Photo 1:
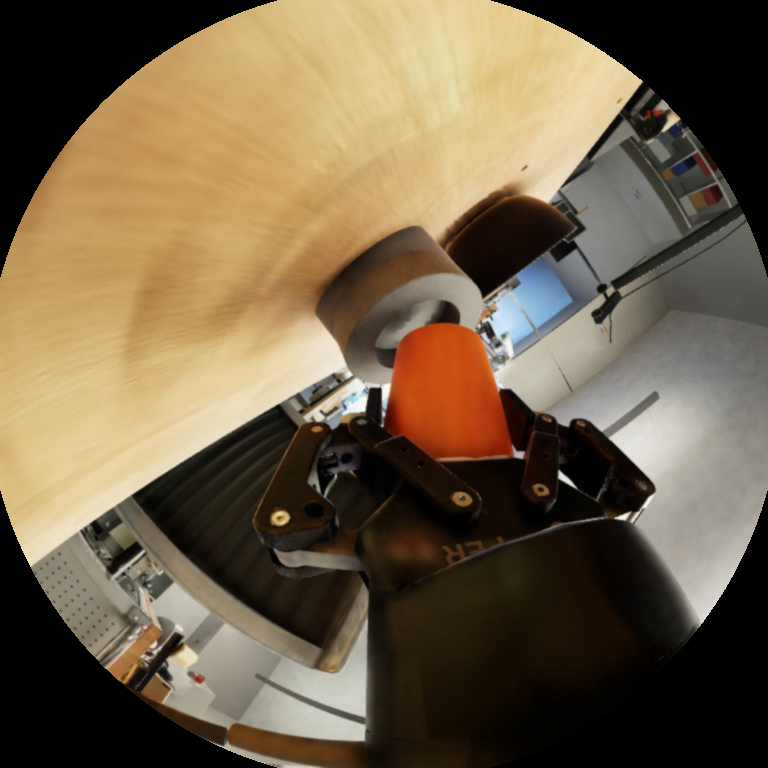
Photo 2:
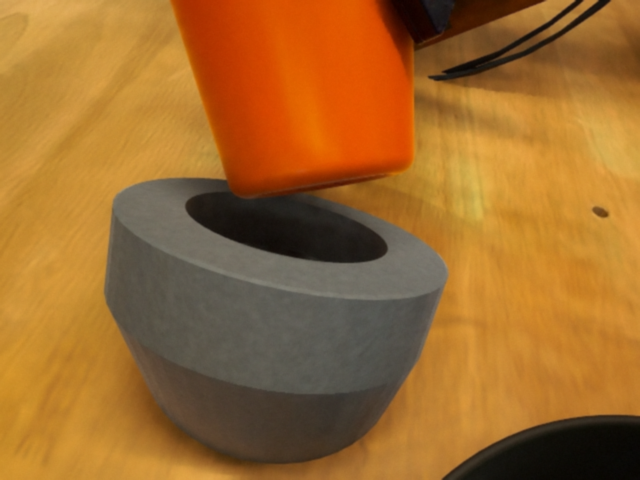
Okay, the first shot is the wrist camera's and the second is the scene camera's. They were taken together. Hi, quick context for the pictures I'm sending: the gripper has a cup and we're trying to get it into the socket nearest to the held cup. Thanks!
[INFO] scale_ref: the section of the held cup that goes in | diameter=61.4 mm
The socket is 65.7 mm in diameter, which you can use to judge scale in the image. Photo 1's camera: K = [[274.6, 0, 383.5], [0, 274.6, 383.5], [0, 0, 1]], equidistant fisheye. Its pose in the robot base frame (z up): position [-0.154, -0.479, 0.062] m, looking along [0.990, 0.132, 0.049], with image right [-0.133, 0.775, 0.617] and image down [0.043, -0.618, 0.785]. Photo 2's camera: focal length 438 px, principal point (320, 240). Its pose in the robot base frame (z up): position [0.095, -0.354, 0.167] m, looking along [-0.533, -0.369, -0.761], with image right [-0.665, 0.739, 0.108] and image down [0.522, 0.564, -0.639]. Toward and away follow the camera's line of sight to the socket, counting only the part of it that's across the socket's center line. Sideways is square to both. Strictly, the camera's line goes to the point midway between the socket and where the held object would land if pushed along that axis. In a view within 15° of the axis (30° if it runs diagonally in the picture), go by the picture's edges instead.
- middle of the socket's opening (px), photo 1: (419, 337)
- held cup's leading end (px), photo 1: (440, 346)
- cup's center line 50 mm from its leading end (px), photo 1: (444, 420)
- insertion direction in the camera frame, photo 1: [-0.39, -0.79, 0.47]
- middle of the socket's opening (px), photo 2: (289, 221)
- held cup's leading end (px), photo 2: (323, 186)
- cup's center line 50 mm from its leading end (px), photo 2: (297, 22)
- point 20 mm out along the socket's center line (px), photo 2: (303, 161)
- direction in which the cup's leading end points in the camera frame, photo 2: [0.16, 0.98, 0.08]
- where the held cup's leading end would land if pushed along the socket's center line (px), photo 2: (312, 229)
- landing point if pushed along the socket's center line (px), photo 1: (429, 331)
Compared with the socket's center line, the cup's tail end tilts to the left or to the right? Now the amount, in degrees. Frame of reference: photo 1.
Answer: left, 25 deg
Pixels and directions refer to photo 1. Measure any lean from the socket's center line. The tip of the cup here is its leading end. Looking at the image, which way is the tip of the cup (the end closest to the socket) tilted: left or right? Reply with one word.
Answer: right
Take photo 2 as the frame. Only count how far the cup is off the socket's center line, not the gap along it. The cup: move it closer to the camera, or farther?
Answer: Farther
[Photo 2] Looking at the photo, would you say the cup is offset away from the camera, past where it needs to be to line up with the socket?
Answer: No
